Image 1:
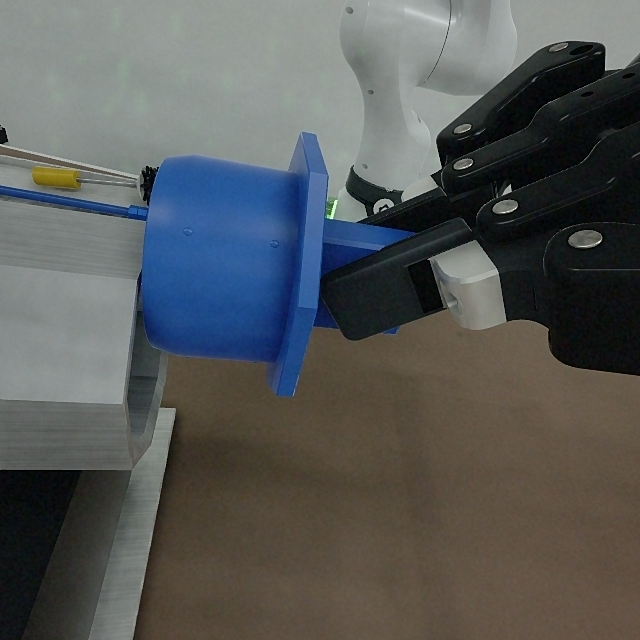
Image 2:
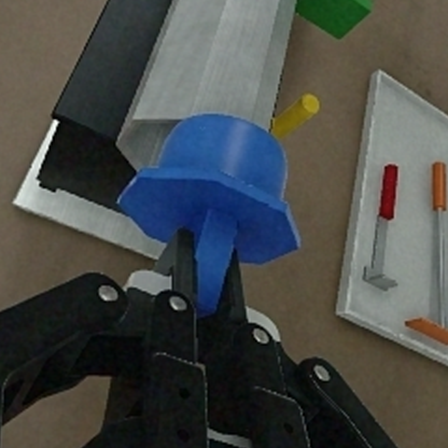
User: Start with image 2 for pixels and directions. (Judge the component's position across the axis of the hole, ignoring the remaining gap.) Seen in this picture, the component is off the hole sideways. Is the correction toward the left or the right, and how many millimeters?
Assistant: Toward the left, 14.8 mm
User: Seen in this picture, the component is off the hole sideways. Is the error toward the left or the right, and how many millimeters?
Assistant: Toward the right, 14.8 mm
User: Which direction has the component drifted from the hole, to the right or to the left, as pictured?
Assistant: It has drifted to the right.
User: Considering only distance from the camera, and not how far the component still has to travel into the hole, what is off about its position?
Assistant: It is too close to the camera
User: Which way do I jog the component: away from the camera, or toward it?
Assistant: away
